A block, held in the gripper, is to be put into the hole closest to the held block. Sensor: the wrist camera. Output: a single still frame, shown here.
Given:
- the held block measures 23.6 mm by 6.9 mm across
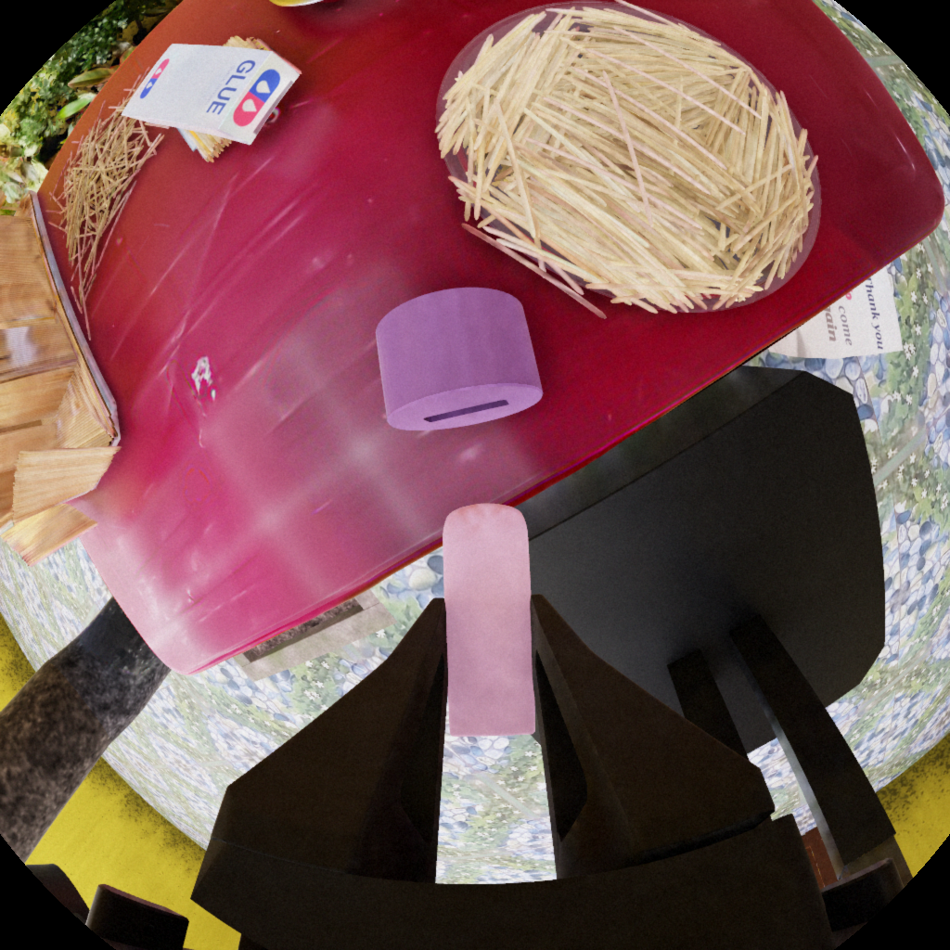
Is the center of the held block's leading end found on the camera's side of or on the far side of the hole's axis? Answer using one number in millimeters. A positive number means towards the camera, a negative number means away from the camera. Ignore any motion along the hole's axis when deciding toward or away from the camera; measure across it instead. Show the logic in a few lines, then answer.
Leading end at (484, 504), hole at (465, 411)
Gap along the axis ≈ 27.1 mm
Pushed straight in, it lands at (467, 413)
Its miss has a component of 2.1 px away from the camera
Scale that way ≈ 0.75 px/mm
Offset = 2.1 / 0.75 = 2.8 mm
Final answer: -2.8
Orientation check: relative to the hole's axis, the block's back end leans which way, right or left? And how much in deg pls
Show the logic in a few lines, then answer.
Leading end at (484, 504)
50 mm back along its center line: (490, 680)
If it were straight, that would be at (513, 666)
The difference has a component of 23.6 px left
At about 3.47 px/mm, that's 23.6 / 3.47 = 6.8 mm
Its back end leans asin(6.8 / 50) = 8° that way, so its leading end points right
Final answer: left, 8 deg
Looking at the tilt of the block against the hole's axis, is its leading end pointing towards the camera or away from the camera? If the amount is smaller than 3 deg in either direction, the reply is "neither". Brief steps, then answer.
If it were straight, the block would be seen about 91° from end-on
It's seen about 78° from end-on
Its back end leans 91 - 78 = 13° towards the camera, so its leading end points away from the camera
Final answer: away
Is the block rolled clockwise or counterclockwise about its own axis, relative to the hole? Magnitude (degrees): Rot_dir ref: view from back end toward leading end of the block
clockwise, 11 deg
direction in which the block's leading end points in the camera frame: [-0.04, -0.96, 0.27]
